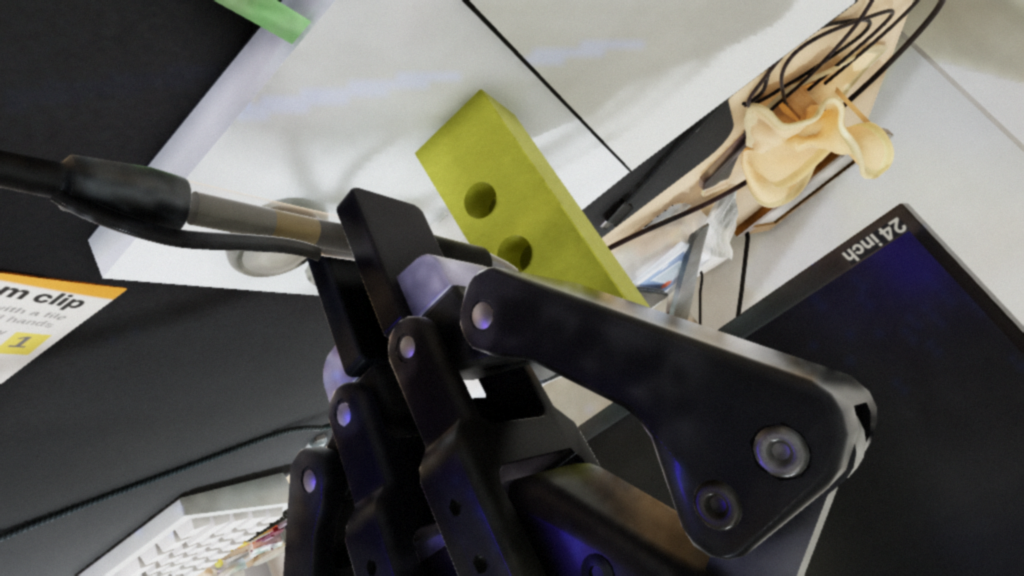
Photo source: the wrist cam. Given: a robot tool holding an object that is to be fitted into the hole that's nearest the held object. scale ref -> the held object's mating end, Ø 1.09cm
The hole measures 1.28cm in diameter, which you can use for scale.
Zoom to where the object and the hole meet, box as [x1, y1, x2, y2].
[450, 220, 590, 360]
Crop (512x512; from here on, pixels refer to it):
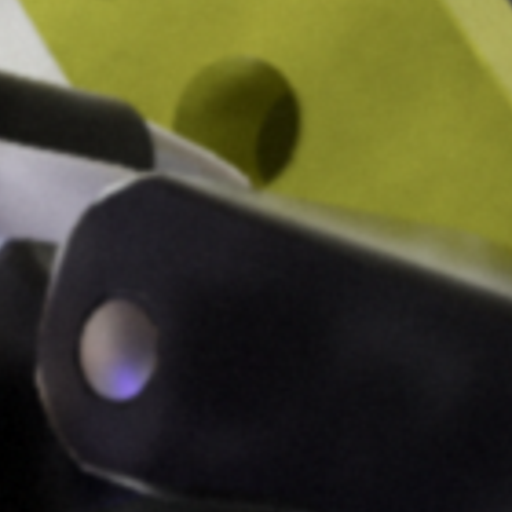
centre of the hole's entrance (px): (235, 126)
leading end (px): (236, 195)
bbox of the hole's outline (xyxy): [172, 54, 300, 197]
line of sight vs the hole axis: 27 deg
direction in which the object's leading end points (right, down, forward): [0.62, 0.11, 0.77]
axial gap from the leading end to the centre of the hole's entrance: 2.0 mm
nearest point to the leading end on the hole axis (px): (225, 123)
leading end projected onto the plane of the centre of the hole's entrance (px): (246, 197)
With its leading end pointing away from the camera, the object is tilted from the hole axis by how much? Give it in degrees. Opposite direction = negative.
-12
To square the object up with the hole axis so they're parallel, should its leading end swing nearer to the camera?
no
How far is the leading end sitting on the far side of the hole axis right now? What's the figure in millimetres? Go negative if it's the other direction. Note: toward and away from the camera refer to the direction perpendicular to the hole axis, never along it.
-2.7
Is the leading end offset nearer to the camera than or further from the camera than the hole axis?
nearer
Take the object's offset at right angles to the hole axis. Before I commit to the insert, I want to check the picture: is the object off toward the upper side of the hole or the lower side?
It's off toward the lower side in the picture.
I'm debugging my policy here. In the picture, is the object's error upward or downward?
Downward
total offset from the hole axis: 6.6 mm
